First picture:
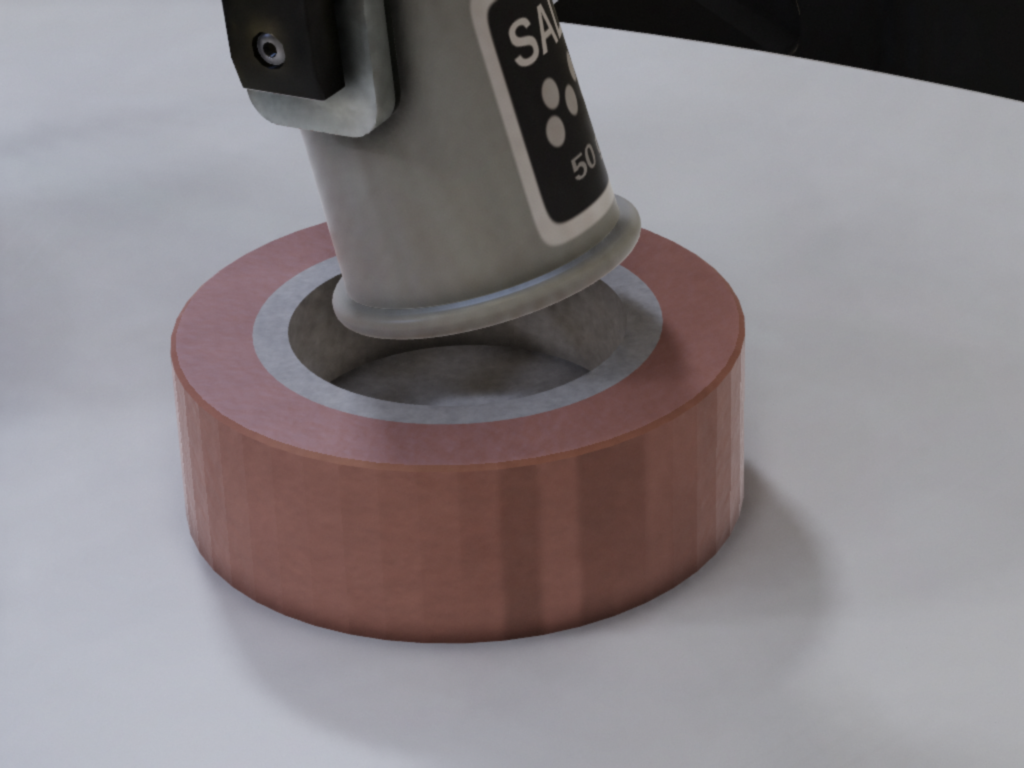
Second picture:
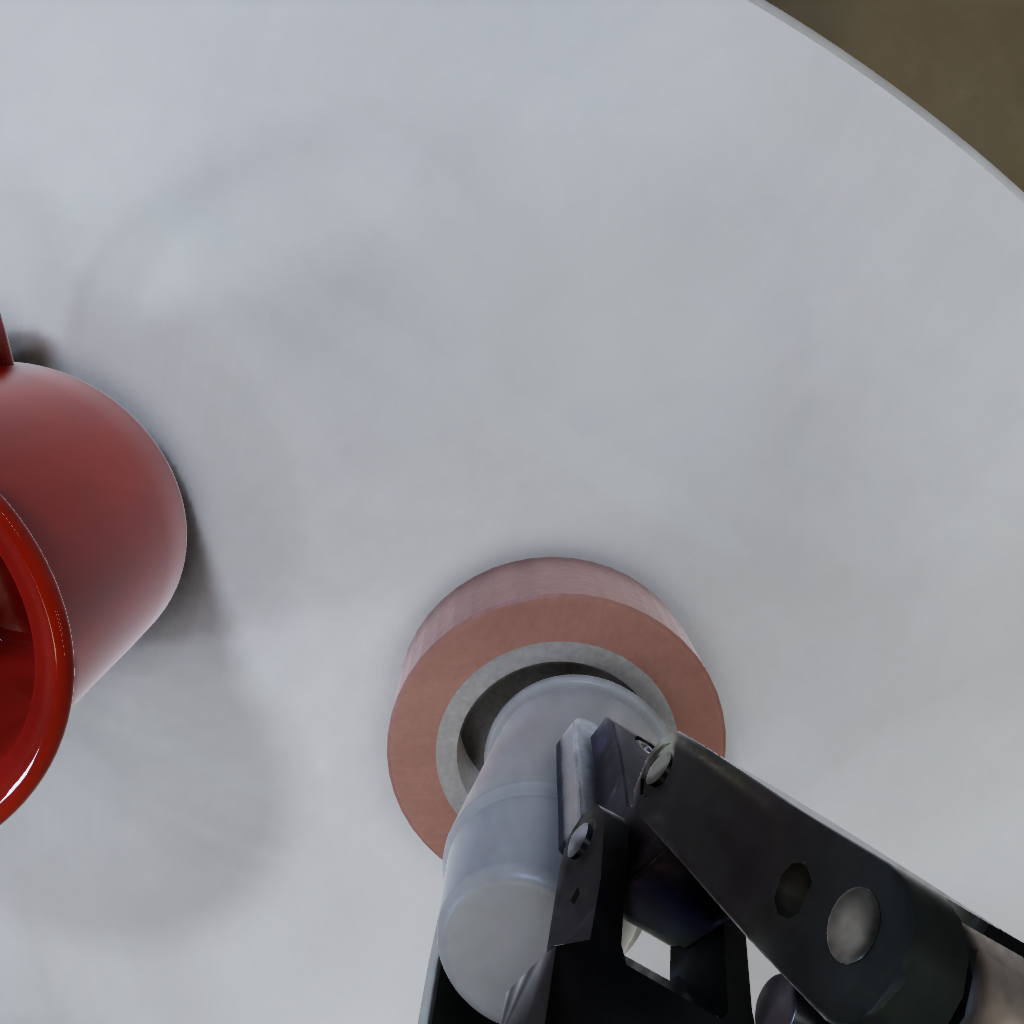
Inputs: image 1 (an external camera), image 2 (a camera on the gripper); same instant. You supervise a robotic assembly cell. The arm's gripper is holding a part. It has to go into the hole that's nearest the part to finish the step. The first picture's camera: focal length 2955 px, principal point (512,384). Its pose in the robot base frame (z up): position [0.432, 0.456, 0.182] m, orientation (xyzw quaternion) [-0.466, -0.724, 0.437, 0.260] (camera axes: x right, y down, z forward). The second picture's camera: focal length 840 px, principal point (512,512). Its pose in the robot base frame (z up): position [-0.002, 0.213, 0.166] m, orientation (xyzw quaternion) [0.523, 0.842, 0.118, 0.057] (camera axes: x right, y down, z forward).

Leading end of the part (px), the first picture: (490,276)
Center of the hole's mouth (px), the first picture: (457,322)
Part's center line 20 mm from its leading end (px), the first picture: (452,150)
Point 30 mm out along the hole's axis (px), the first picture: (449,136)
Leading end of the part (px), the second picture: (581,765)
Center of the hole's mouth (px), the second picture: (557,753)
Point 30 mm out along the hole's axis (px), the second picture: (568,829)
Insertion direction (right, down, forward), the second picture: [-0.03, -0.26, 0.97]
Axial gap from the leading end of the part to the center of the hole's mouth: 0.70 cm
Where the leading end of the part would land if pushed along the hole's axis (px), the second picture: (578,750)
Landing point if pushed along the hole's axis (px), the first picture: (492,318)
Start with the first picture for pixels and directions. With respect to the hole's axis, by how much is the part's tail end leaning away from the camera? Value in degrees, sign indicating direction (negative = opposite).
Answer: 7.6
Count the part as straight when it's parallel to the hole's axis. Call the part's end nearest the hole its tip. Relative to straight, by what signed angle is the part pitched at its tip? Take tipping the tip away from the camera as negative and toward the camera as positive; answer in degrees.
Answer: +7.6°
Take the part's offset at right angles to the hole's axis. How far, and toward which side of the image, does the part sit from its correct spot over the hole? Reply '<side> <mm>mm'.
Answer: right 5.1mm
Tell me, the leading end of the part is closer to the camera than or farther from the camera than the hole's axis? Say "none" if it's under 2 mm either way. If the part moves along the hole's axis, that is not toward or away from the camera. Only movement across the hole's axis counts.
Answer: none
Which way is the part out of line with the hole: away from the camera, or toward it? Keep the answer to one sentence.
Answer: It is out of line away from the camera.
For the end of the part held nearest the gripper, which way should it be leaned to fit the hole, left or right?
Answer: right
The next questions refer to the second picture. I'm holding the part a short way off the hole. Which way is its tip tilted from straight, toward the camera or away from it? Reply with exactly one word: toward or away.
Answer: away
